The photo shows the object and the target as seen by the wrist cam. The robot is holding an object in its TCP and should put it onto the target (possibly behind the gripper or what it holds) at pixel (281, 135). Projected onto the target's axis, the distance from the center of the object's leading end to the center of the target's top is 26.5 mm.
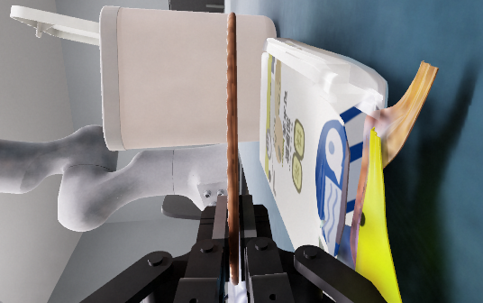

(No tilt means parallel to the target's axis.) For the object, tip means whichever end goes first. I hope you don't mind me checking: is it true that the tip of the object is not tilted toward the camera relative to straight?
No

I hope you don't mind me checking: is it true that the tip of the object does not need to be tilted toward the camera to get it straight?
Yes

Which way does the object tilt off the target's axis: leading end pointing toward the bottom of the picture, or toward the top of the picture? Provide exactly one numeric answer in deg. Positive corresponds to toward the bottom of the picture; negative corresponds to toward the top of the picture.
1

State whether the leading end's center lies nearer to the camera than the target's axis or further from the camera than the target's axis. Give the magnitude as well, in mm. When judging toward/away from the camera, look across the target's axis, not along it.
Unclear from this view: somewhere between 5 mm further and 18 mm further. A closer look or another angle would help.

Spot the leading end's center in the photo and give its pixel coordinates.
(237,145)

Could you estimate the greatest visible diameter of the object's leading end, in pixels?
271 px

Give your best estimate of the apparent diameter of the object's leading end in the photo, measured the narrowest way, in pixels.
3 px

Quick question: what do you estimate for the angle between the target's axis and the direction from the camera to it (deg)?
78°

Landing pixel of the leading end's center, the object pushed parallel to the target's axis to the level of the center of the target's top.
(278,144)

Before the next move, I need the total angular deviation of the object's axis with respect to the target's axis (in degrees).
6°
